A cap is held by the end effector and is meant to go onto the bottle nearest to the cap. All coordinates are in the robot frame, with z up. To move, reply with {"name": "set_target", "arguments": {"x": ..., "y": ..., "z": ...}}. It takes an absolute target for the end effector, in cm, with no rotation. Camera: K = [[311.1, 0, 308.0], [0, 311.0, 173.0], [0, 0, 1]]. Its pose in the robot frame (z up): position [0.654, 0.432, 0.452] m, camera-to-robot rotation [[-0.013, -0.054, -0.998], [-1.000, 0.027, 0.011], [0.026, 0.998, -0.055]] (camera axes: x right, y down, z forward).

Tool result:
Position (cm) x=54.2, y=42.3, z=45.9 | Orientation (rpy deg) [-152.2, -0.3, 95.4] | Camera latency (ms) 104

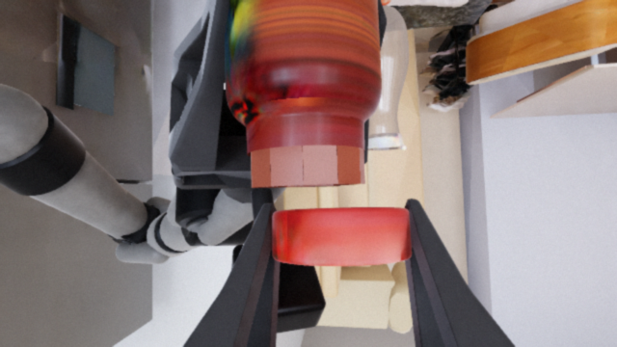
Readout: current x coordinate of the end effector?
54.2 cm
